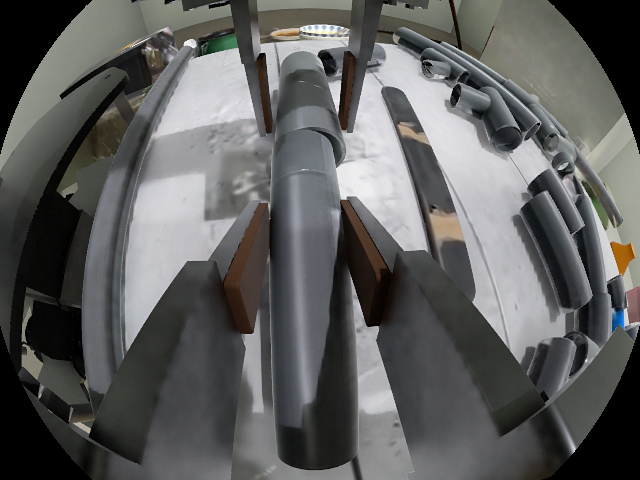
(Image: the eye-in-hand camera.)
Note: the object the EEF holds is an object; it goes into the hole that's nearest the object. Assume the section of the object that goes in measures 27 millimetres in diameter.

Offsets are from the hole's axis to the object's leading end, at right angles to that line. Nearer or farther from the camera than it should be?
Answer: nearer
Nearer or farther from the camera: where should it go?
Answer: farther
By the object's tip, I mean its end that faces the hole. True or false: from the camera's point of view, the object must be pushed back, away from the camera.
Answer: True
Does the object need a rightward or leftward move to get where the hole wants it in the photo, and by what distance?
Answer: Rightward, 3.6 mm
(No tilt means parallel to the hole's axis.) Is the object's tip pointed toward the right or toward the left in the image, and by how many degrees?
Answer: Toward the right, 2°
